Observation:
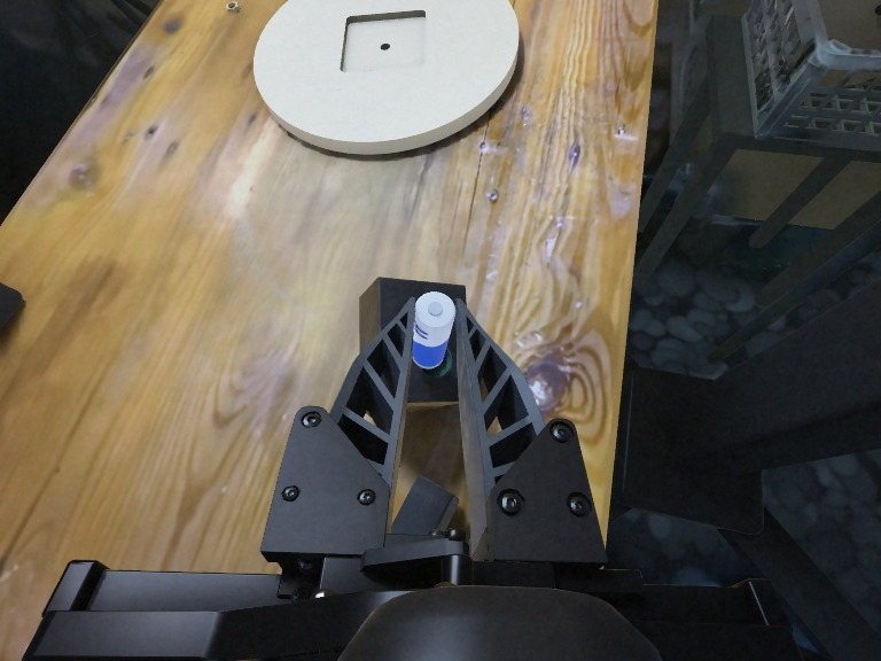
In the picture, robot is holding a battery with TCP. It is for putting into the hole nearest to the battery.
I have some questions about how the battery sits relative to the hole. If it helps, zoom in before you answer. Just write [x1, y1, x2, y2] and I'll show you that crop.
[350, 240, 530, 420]
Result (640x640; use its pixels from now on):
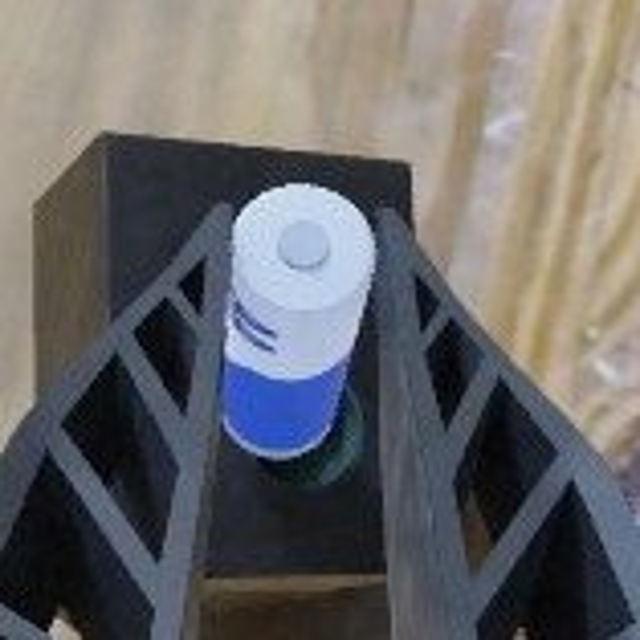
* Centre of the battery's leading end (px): [277, 405]
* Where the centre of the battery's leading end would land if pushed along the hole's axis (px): [258, 413]
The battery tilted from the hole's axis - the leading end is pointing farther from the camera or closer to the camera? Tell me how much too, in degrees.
15° farther
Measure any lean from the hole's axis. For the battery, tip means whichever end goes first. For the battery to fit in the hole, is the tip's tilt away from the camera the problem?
Yes
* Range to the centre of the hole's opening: 20.9 cm
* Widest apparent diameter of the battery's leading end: 115 px
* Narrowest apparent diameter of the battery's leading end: 108 px
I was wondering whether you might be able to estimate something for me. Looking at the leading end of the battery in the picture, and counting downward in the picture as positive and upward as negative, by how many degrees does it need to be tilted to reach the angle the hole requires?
-15°
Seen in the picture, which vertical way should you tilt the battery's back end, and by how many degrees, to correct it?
Down, 15°
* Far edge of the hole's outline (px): [353, 405]
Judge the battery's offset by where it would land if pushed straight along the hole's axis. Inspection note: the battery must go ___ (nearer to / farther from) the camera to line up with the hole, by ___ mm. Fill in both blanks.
Farther from, 5.2 mm
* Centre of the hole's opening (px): [302, 426]
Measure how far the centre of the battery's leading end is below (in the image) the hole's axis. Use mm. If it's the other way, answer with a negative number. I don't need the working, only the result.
-3.6
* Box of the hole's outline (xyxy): [246, 365, 357, 487]
